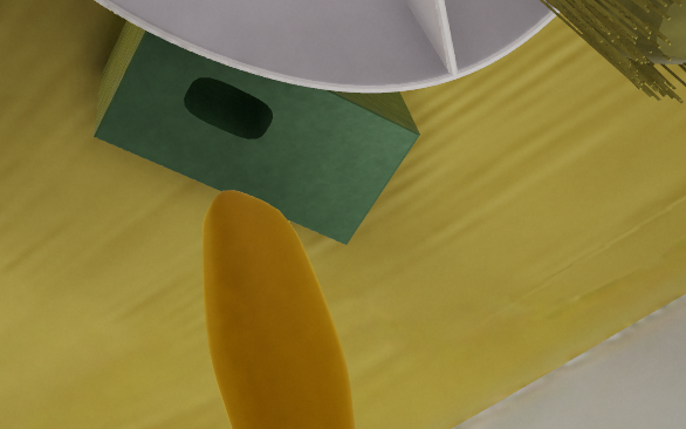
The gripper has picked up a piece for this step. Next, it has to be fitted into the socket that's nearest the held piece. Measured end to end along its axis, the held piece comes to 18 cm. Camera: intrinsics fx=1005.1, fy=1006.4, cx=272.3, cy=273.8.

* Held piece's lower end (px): (245, 204)
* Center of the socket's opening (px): (228, 108)
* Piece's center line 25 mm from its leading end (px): (261, 278)
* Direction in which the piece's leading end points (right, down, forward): [-0.13, -0.56, 0.82]
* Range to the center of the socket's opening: 24.9 cm
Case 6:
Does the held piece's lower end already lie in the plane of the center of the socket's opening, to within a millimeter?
No
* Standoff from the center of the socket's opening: 58.9 mm
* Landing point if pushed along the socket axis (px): (227, 82)
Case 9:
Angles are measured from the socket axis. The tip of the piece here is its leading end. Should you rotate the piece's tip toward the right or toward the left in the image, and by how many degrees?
Toward the right, 2°
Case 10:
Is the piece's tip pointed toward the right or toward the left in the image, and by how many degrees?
Toward the left, 2°
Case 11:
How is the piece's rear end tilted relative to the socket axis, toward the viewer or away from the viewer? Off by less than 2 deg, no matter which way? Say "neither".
neither
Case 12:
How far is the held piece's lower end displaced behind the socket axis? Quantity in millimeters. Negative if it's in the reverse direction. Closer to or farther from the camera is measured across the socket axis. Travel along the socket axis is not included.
-6.7
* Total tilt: 2 deg
